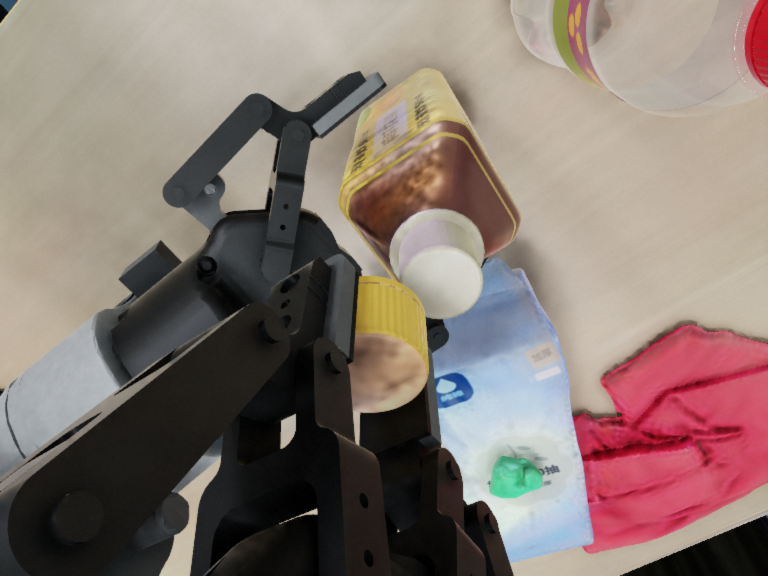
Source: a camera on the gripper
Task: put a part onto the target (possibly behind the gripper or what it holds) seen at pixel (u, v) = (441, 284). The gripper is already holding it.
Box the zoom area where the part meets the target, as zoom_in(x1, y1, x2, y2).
zoom_in(120, 80, 500, 460)
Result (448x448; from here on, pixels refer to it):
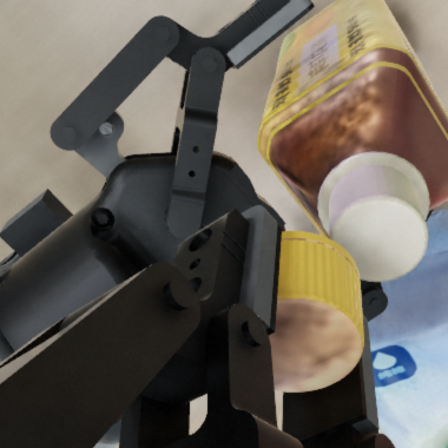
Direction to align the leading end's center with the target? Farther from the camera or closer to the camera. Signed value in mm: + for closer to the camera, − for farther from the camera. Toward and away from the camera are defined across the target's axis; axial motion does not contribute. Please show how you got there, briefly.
Leading end at [294, 282], target at [379, 241]
Gap along the axis ≈ 10.9 mm
Pushed straight on, it lands at [296, 259]
Its miss has a component of 15.3 px farther from the camera
Scale that way ≈ 3.36 px/mm
Offset = 15.3 / 3.36 = 4.6 mm
=> +4.6
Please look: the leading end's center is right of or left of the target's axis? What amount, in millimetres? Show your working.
Leading end at [294, 282], target at [379, 241]
Gap along the axis ≈ 10.9 mm
Pushed straight on, it lands at [296, 259]
Its miss has a component of 83.2 px left
Scale that way ≈ 3.86 px/mm
Offset = 83.2 / 3.86 = 21.6 mm
=> 21.6 mm left
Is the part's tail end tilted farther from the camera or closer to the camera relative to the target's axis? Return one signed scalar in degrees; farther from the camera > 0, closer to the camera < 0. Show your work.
Leading end at [294, 282]
20 mm back along its center line: [293, 341]
If it were straight, that would be at [291, 330]
The difference has a component of 12.1 px farther from the camera
At about 3.65 px/mm, that's 12.1 / 3.65 = 3.3 mm
Its tail end leans asin(3.3 / 20) = 9° that way, so its leading end points closer to the camera
=> +9
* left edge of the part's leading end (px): [230, 284]
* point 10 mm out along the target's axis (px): [382, 261]
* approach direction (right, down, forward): [0.02, -0.49, 0.87]
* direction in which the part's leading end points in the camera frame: [0.00, -0.62, 0.78]
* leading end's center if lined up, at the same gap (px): [382, 263]
